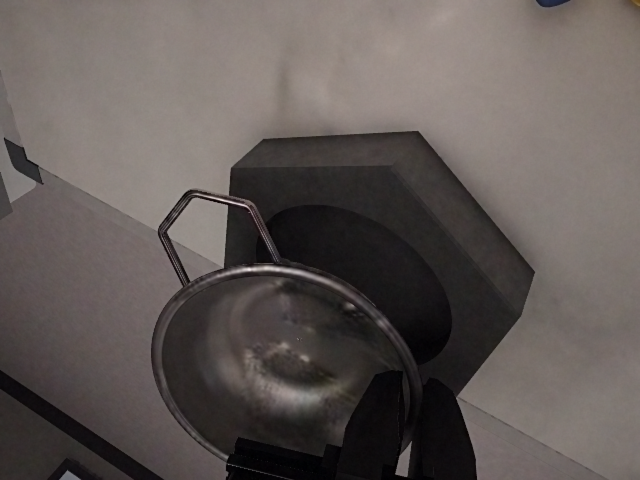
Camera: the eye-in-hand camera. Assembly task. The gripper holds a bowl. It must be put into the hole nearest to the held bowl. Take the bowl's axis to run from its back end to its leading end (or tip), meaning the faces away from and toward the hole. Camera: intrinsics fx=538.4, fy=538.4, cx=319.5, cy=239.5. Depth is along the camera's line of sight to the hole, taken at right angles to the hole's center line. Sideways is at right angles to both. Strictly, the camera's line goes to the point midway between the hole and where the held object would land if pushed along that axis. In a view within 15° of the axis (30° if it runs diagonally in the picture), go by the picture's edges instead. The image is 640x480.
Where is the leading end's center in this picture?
[300, 338]
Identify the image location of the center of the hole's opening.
[346, 293]
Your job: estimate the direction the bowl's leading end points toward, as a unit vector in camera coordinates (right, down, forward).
[0.20, -0.44, 0.88]
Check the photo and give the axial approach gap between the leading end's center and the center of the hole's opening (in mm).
22
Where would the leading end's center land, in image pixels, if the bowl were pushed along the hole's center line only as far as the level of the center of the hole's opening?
[325, 302]
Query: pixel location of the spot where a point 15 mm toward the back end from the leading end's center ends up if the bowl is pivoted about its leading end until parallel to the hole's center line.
[281, 366]
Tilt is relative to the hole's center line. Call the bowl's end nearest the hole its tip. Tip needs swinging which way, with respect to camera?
Toward the camera.
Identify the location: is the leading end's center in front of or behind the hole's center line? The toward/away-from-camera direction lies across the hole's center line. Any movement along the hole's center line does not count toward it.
behind
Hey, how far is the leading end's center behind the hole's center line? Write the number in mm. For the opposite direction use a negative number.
13
